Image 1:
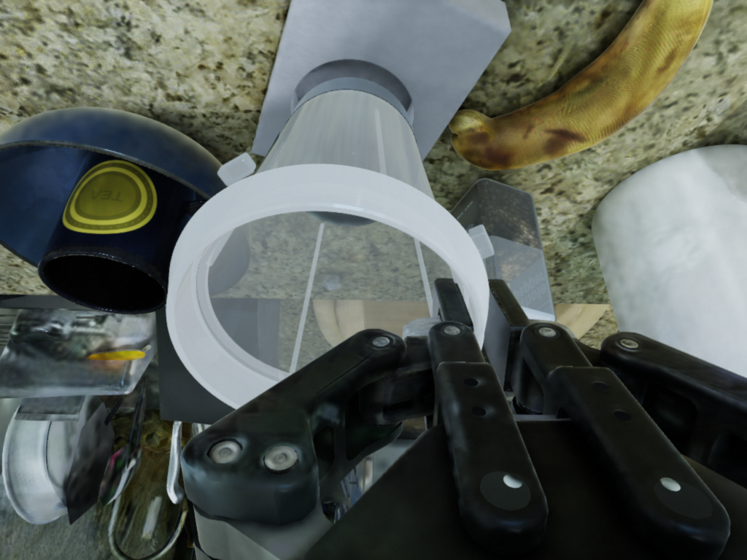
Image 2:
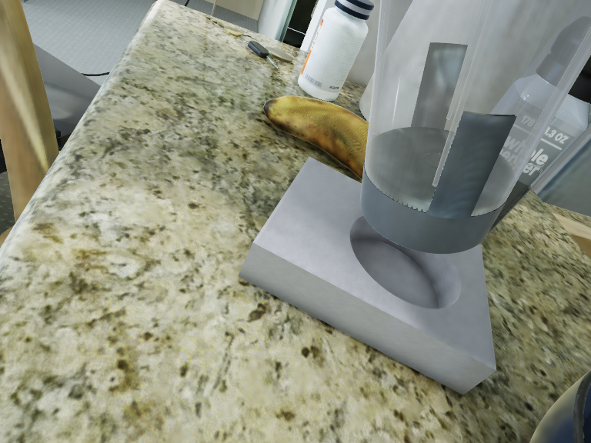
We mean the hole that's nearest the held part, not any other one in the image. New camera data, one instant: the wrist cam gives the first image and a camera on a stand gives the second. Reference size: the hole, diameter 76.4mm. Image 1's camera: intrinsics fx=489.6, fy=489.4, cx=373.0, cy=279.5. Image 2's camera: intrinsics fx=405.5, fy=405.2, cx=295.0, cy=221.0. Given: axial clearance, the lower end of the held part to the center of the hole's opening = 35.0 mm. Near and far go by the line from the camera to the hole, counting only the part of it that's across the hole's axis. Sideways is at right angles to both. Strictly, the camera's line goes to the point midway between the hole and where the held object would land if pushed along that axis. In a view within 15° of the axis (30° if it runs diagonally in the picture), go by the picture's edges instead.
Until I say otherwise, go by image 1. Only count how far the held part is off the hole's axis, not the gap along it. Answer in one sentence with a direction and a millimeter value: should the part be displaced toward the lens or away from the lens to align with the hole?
It should be displaced 10 mm away from the lens.
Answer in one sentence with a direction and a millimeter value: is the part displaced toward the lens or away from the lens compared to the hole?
It is displaced 10 mm toward the lens.
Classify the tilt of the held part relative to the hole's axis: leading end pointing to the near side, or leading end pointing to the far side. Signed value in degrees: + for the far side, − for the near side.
18.9
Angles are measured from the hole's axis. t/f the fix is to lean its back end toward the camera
false
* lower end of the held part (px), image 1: [351, 141]
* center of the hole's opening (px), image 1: [352, 115]
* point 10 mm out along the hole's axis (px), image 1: [351, 126]
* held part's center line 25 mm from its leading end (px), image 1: [348, 159]
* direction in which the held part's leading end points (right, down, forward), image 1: [0.01, -0.62, 0.79]
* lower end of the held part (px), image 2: [422, 210]
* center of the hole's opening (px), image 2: [405, 256]
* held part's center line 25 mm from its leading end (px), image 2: [434, 173]
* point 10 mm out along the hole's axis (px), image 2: [414, 245]
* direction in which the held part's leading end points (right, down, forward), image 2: [-0.04, 0.75, 0.66]
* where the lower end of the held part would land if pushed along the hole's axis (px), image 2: [391, 251]
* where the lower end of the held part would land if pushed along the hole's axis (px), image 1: [354, 101]
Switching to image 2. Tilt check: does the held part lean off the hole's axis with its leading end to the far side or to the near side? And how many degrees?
11.5 deg to the far side
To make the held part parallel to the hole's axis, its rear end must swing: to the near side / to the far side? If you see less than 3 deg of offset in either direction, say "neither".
far side
